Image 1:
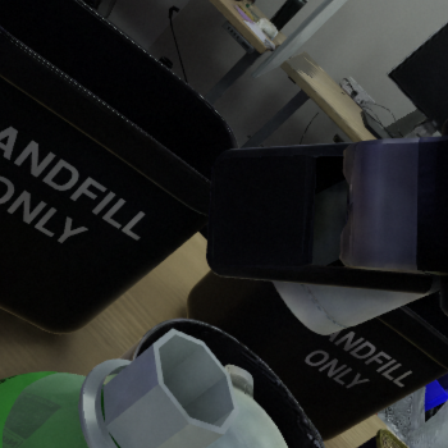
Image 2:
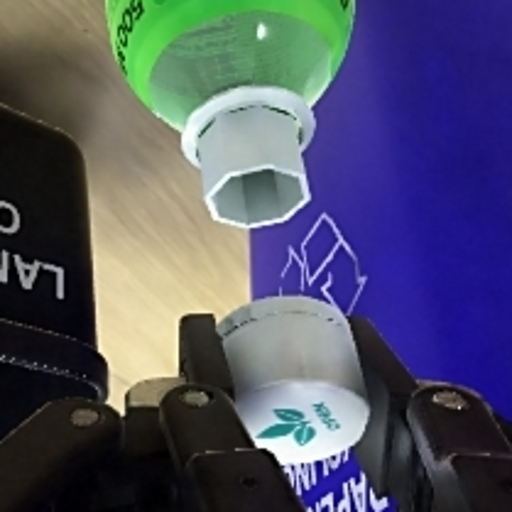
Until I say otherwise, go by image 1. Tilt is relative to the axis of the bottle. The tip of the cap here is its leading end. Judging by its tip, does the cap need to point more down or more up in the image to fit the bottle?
down
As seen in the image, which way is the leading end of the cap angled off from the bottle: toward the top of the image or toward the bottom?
top
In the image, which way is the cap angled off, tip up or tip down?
Tip up
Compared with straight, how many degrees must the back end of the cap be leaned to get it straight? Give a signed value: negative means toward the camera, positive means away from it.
+2°
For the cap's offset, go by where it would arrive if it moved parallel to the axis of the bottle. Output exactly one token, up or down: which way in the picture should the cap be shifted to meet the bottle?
down
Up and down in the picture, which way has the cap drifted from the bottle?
Up
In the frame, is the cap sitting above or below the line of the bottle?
Above
